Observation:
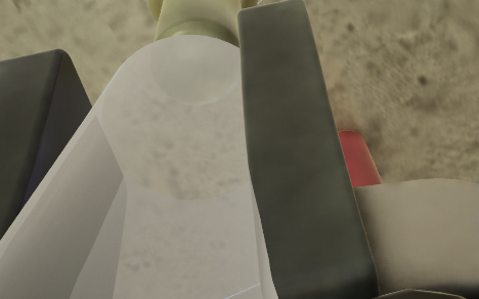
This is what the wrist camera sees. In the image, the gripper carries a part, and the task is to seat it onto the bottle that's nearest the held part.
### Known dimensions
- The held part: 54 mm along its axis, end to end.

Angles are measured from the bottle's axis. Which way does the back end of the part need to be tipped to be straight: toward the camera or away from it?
The back end needs to be tipped away from the camera.
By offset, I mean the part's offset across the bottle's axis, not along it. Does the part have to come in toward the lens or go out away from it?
in
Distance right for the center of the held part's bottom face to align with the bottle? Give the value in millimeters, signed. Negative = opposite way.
0
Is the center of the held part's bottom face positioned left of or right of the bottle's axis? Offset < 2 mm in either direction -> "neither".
neither
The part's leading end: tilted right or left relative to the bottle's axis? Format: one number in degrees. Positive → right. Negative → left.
4
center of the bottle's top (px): (196, 66)
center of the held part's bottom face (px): (191, 120)
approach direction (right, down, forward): [-0.07, -0.46, 0.89]
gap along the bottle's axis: 8 mm
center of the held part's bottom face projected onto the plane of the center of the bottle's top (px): (193, 91)
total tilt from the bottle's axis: 9°
